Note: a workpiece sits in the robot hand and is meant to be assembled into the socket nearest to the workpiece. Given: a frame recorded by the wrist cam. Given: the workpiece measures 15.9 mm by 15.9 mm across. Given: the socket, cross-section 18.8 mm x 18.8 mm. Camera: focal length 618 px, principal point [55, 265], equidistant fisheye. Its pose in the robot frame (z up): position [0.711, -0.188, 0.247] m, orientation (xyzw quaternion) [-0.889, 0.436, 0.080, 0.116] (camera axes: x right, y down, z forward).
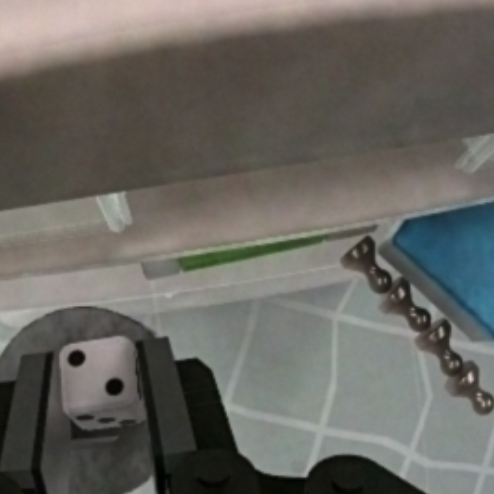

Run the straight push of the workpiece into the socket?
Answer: No. Swing the workpiece's tail end 4° right and 21° down in the image, pivoting on its leading end. Roll it 3° clockwise, as seen from its tail end. Move the workpiece 9.4 mm left and 3.5 mm down in the image. Then guide it straight in.

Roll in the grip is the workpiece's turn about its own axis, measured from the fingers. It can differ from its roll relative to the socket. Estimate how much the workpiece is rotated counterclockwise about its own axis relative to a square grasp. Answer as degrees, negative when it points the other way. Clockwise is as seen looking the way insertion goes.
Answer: -1

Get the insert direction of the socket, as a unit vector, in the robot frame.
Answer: [0.00, 0.00, -1.00]

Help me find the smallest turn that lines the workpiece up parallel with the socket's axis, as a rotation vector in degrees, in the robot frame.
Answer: [17, -14, 0]

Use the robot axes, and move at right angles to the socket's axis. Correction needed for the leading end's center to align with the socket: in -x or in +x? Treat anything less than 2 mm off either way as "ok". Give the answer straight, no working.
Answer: -x

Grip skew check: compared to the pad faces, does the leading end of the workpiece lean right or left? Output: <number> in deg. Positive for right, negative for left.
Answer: +8

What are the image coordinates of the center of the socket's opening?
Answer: [81, 406]

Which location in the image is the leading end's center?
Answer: [112, 395]

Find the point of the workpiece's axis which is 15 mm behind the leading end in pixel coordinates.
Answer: [96, 373]

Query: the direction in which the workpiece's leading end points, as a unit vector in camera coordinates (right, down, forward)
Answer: [0.30, 0.48, 0.82]

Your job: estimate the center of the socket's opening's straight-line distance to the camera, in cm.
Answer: 15.4 cm

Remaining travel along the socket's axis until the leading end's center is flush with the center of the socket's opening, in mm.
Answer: Unclear when looking along the axis: roughly 5 to 21 mm. A look from the side would settle it.

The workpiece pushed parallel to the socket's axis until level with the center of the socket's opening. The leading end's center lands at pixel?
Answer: [119, 392]

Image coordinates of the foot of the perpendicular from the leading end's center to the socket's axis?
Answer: [71, 410]
